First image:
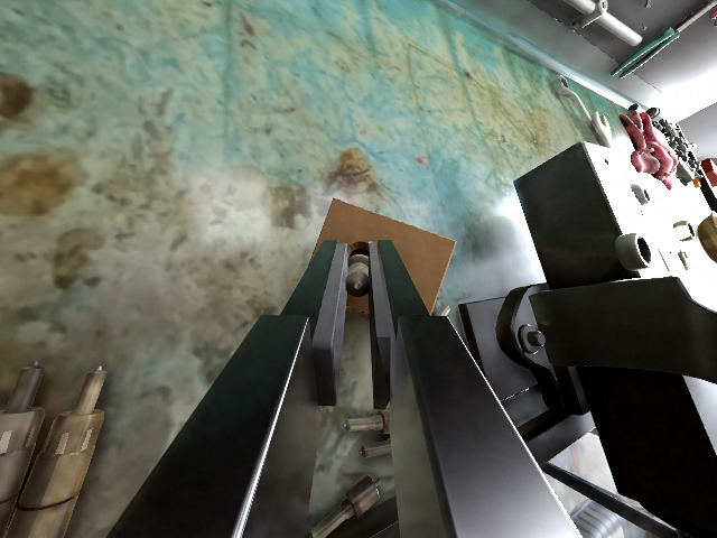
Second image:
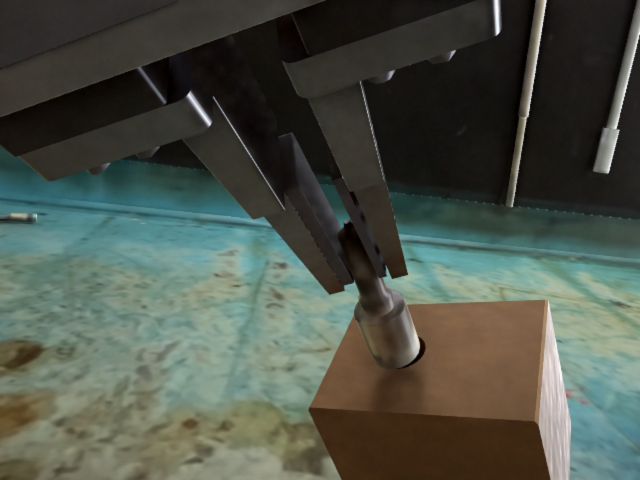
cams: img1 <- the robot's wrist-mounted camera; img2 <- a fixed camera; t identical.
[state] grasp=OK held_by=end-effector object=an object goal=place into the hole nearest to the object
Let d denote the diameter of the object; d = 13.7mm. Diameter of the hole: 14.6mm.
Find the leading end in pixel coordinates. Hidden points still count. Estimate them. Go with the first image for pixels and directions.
(359, 270)
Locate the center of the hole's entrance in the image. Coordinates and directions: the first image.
(360, 257)
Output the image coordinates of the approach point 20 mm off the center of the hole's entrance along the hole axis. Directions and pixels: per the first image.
(360, 253)
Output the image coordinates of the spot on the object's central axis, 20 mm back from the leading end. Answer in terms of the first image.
(358, 275)
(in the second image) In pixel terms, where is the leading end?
(395, 350)
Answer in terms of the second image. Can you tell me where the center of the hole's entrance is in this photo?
(400, 350)
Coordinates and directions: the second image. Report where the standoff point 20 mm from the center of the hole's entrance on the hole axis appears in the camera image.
(381, 296)
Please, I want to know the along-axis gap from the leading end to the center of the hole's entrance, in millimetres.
6
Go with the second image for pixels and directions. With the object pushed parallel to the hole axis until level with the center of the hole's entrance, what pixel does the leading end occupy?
(401, 365)
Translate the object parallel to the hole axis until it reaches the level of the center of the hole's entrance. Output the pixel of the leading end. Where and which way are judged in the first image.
(359, 270)
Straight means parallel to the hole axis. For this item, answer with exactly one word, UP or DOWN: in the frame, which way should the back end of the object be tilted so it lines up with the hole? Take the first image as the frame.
UP
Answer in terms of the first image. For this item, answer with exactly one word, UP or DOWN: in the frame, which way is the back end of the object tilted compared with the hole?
DOWN
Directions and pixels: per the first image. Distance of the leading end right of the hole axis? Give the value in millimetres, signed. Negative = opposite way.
0
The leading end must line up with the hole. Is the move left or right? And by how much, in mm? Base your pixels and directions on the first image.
0 mm
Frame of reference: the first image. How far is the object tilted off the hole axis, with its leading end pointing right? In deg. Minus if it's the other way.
0
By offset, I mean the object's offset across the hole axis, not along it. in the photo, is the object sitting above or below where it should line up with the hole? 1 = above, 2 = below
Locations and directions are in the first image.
2
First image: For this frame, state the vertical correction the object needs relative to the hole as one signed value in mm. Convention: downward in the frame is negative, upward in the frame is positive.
+6 mm
